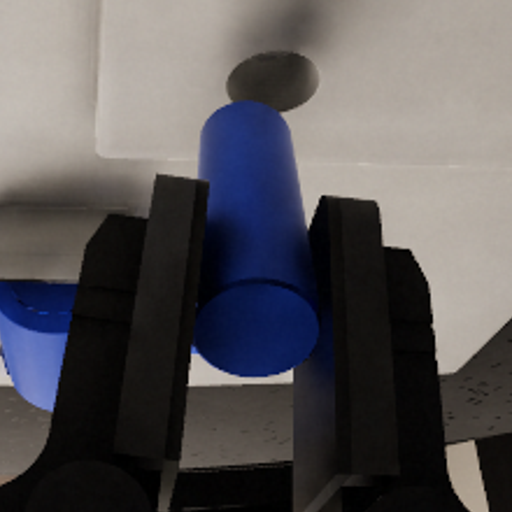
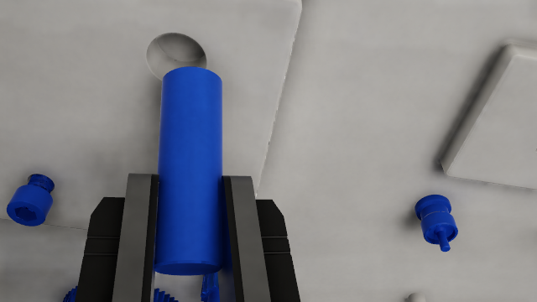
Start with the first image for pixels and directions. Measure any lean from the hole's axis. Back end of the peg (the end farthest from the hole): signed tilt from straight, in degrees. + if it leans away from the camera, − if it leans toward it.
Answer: -26°

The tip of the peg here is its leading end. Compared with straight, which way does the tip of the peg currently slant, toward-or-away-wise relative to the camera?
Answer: Away from the camera

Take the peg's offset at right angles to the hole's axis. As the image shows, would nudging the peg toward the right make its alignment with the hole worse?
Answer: No

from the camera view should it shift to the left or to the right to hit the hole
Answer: to the right
